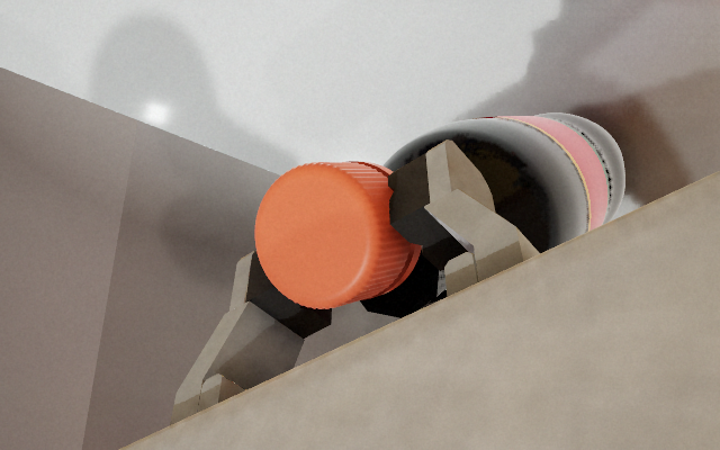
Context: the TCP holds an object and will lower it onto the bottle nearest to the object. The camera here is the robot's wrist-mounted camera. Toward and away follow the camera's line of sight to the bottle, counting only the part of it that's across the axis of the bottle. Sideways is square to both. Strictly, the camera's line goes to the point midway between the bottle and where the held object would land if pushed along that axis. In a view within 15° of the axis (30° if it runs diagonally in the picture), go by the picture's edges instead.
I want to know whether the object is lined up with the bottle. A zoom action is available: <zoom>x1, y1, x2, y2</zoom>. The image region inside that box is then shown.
<zoom>210, 70, 530, 390</zoom>
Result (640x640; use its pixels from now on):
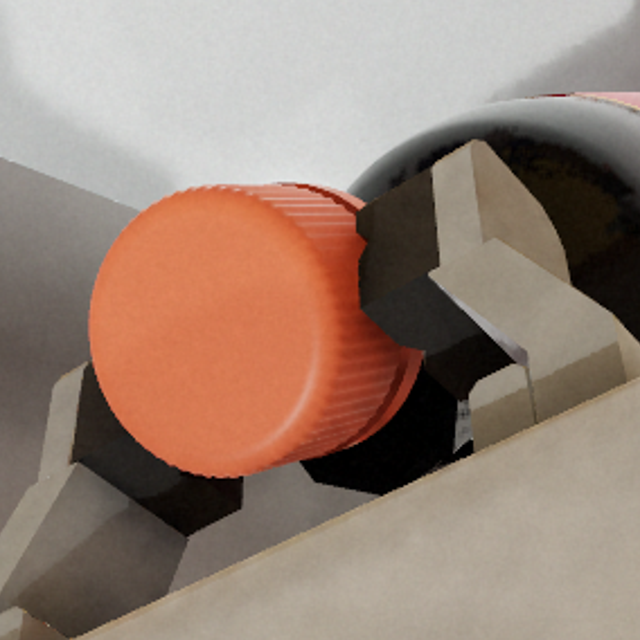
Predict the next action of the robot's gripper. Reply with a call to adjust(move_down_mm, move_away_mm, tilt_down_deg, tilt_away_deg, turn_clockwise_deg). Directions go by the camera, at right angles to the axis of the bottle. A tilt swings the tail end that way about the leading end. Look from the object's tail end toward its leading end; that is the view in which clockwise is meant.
adjust(10.1, -1.3, 6, 0, 0)
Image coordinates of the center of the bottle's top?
(360, 391)
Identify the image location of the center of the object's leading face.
(301, 319)
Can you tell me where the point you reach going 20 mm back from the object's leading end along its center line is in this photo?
(209, 332)
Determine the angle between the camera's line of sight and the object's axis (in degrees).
28 deg
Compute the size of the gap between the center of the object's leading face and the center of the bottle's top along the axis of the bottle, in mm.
3.1 mm
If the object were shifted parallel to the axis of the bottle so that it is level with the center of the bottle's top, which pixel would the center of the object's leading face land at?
(313, 314)
